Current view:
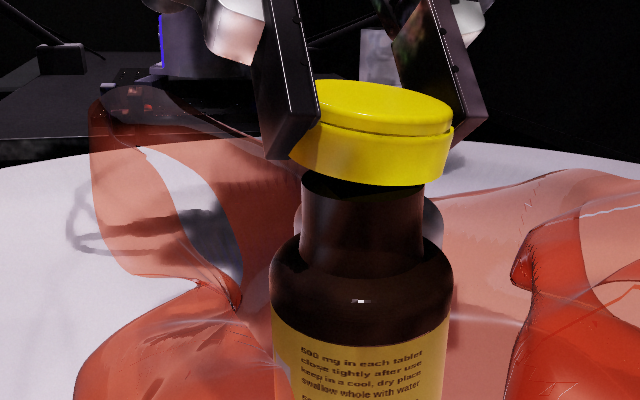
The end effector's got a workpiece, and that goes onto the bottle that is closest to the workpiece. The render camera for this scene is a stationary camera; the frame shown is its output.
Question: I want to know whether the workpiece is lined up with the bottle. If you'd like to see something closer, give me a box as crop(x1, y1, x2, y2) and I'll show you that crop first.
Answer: crop(270, 30, 520, 280)
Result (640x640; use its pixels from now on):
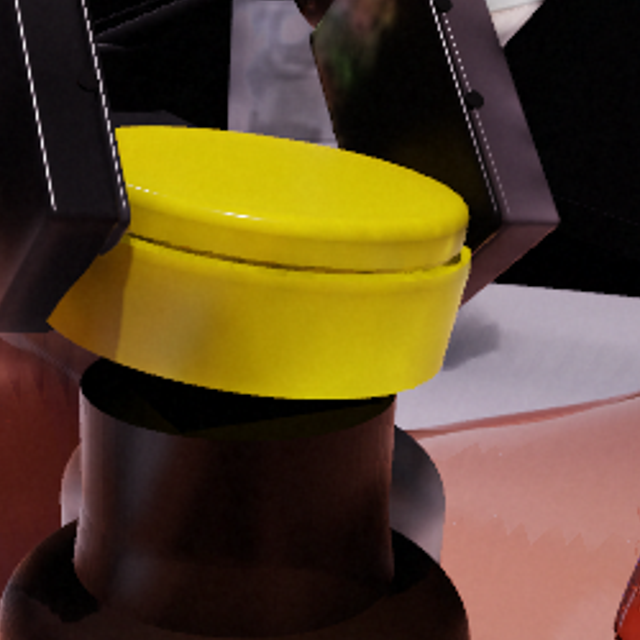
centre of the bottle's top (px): (237, 381)
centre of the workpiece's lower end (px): (239, 321)
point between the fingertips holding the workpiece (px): (274, 289)
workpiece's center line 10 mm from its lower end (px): (255, 222)
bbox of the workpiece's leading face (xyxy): [37, 261, 442, 399]
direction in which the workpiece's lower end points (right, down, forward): [-0.13, 0.91, 0.39]
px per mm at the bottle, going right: 10.1
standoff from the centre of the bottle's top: 6.1 mm
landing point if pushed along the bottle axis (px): (237, 380)
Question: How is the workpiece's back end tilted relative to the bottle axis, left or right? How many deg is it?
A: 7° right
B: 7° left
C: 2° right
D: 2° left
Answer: A
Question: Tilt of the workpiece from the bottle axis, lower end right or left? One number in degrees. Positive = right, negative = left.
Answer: -7
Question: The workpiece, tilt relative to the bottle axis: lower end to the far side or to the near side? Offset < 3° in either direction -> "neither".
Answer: neither
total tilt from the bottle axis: 7°
